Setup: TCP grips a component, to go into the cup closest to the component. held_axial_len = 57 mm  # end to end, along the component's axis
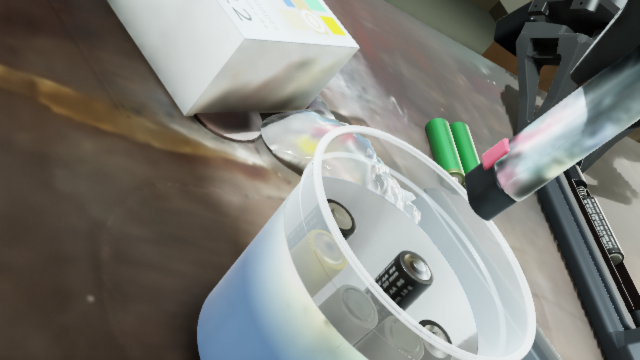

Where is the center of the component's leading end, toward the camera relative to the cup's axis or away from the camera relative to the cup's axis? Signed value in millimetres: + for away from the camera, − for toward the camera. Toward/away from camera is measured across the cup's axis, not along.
-0.9
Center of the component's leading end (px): [475, 198]
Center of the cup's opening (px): [431, 234]
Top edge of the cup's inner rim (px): [341, 133]
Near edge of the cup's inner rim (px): [376, 282]
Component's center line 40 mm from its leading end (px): [602, 107]
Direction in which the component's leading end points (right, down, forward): [-0.67, 0.56, 0.49]
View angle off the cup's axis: 63°
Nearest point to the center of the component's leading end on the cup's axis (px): [475, 195]
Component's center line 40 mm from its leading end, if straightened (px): [592, 96]
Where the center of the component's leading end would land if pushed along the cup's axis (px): [431, 236]
